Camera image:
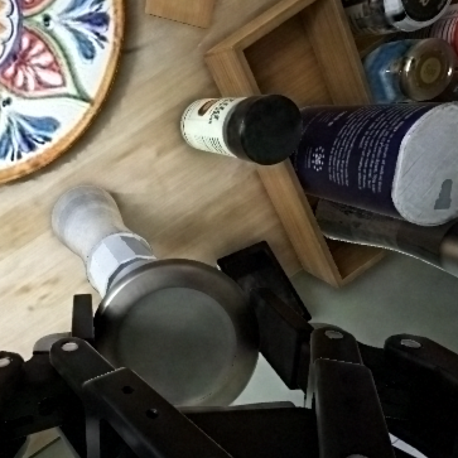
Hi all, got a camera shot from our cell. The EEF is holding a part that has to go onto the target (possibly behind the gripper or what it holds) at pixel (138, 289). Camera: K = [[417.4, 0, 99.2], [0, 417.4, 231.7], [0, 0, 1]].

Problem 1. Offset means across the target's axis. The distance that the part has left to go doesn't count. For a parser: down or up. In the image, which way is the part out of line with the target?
up
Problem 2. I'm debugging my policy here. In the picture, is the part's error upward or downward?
Upward
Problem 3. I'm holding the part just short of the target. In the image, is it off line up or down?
up
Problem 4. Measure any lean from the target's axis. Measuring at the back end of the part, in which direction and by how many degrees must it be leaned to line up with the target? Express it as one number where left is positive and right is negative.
-10.9°
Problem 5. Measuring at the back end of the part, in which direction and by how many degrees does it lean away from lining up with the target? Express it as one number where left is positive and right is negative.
+10.9°
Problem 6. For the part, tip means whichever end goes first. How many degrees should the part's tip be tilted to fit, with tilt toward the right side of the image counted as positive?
-10.9°
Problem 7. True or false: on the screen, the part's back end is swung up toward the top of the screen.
True
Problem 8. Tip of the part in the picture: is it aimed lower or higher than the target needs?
lower
